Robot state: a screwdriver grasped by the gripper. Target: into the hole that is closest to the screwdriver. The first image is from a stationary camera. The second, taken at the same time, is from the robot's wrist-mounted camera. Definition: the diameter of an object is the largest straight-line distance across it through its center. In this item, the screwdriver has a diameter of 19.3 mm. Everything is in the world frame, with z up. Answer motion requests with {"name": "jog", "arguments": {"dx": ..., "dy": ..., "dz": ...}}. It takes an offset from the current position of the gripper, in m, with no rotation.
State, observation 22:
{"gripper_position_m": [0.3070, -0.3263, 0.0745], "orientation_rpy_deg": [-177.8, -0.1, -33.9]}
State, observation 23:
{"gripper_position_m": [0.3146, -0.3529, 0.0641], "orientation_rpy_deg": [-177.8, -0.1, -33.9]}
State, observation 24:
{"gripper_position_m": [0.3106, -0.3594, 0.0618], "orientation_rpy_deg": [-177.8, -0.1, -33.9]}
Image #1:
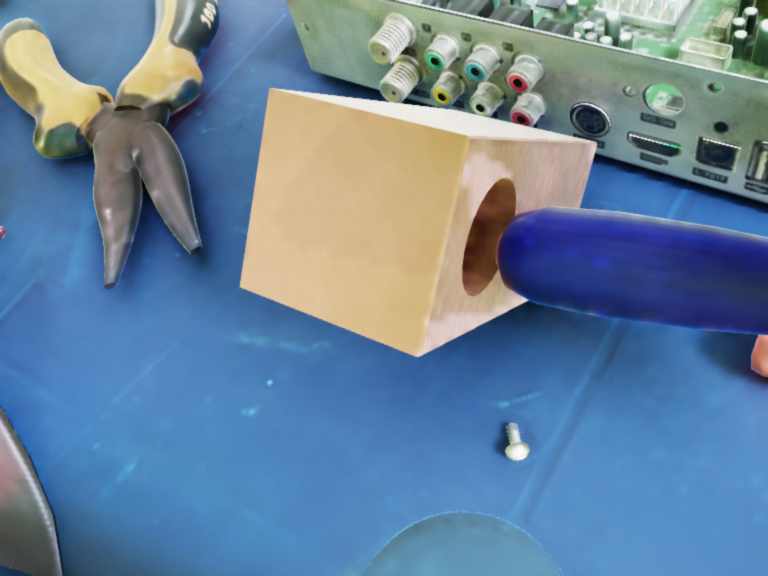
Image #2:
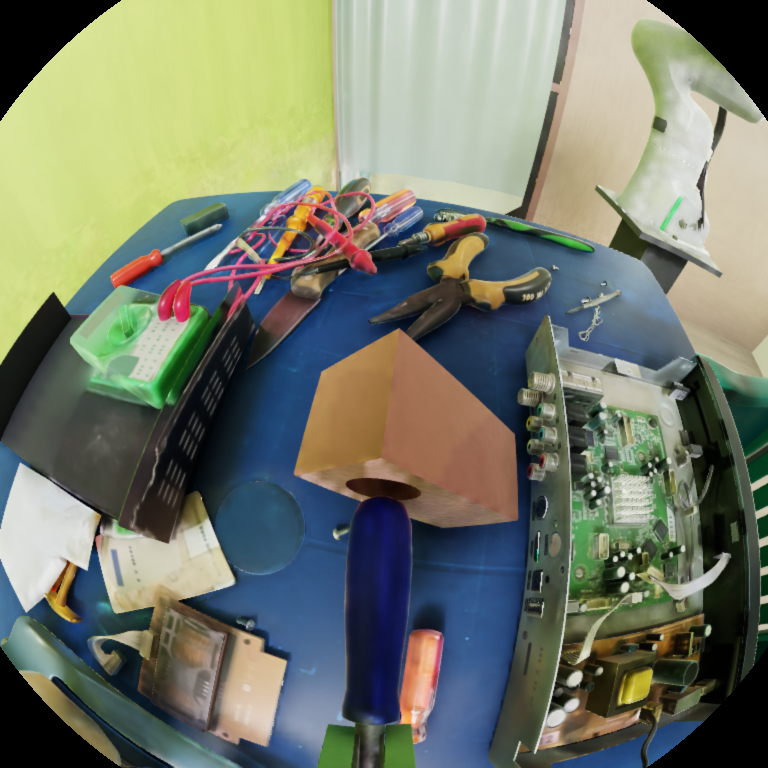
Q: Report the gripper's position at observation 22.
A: [0.3070, -0.3263, 0.0745]
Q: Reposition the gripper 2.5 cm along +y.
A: {"name": "jog", "arguments": {"dx": 0.0000, "dy": 0.0250, "dz": 0.0000}}
